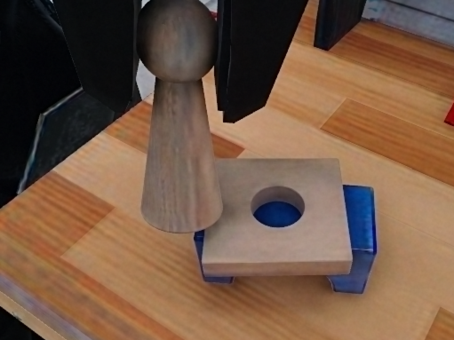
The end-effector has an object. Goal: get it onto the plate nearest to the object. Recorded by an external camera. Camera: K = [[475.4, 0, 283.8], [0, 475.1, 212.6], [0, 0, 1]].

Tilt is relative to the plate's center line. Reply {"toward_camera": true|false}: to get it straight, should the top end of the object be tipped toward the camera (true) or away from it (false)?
{"toward_camera": true}
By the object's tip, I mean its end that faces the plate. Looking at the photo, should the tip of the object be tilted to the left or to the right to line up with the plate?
To the right.
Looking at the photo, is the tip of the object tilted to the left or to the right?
To the left.
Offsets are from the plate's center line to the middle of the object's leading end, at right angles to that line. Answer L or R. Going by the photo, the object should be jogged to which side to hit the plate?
R
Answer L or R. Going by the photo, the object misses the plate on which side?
L
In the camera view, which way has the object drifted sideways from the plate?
To the left
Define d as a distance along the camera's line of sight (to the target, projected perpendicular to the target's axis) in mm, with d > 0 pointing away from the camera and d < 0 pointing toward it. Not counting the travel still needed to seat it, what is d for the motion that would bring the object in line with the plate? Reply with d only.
4
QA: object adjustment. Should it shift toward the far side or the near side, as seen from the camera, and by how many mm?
Far side, 4 mm
